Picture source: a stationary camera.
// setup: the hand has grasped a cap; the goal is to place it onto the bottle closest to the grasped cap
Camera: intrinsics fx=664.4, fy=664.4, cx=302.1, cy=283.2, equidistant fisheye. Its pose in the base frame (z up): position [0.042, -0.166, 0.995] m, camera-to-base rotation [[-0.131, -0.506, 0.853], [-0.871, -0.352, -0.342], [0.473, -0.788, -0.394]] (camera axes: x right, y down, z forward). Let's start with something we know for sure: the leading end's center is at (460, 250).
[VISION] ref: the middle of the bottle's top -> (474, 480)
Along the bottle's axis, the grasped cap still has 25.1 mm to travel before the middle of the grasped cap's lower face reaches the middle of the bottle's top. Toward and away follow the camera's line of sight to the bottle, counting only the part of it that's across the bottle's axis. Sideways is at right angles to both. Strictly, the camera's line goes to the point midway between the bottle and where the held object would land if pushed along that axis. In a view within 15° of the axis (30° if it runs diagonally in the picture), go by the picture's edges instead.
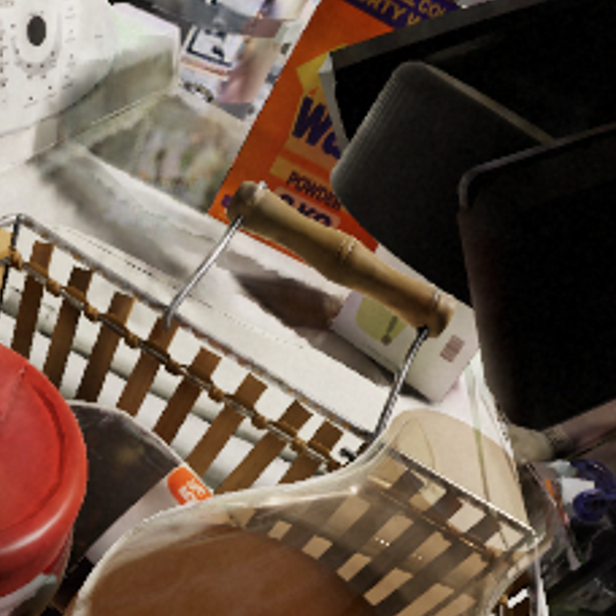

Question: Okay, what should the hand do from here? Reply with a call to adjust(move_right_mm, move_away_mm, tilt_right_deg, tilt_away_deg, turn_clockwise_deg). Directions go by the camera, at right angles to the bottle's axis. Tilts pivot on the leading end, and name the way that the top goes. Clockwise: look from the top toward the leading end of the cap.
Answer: adjust(17.1, 10.8, 1, 1, 0)
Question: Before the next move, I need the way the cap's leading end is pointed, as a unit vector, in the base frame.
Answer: [0.00, -0.02, -1.00]
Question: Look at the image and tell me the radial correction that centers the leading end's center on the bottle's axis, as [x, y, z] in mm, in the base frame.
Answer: [-2.7, -20.0, 0.0]
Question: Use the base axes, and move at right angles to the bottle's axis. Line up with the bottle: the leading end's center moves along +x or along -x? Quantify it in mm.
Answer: -x, 3 mm
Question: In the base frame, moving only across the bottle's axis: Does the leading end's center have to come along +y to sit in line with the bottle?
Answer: No
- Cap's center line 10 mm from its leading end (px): (514, 166)
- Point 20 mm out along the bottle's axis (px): (574, 362)
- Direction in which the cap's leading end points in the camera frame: [-0.45, 0.79, 0.40]
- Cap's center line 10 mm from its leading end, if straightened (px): (515, 167)
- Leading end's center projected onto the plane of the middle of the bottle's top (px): (337, 426)
